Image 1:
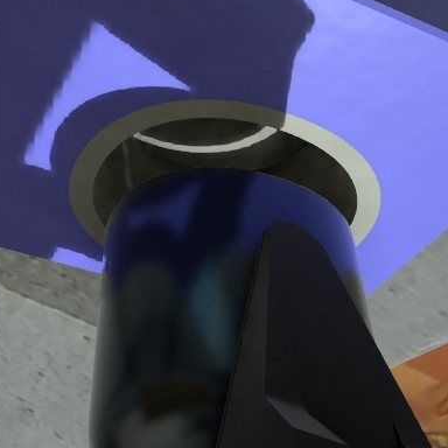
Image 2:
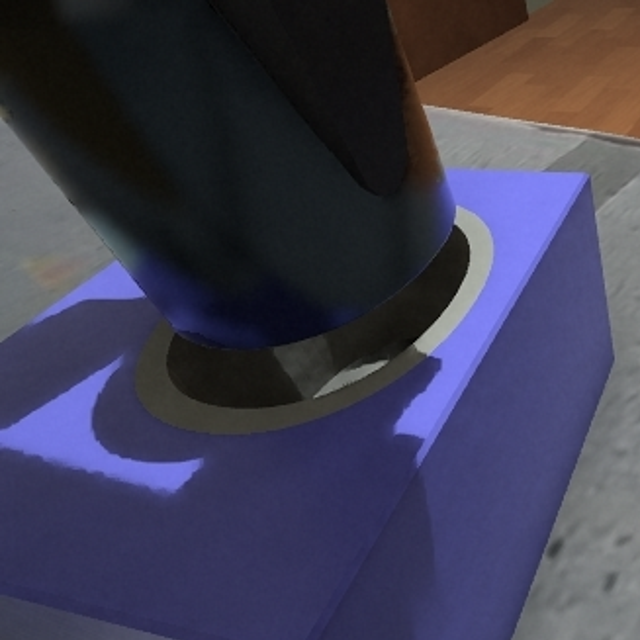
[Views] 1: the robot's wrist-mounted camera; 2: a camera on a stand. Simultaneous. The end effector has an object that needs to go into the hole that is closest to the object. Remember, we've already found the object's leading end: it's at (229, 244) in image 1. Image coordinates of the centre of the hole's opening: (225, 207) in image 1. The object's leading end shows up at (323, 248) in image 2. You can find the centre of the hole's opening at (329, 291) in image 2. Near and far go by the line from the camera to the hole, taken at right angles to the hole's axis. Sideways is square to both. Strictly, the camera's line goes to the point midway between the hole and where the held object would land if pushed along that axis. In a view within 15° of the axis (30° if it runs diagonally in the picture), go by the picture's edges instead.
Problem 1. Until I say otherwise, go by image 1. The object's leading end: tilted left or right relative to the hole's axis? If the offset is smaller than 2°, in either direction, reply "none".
none
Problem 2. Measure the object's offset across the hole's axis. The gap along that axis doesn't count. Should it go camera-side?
Yes.
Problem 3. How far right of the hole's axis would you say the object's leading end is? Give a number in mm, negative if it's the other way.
+0.3
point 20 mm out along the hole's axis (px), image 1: (231, 321)
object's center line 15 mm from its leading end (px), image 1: (234, 332)
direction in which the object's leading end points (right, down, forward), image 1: [0.01, -0.71, 0.71]
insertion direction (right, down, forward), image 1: [0.01, -0.72, 0.70]
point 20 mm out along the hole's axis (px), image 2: (245, 136)
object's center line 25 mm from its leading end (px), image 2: (199, 16)
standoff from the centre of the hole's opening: 5.8 mm
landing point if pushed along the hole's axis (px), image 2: (343, 286)
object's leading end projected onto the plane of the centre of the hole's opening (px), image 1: (227, 214)
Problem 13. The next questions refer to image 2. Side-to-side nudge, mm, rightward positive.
-1.8 mm
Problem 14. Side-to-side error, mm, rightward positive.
1.8 mm
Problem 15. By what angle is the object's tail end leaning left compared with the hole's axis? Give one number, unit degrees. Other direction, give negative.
+1
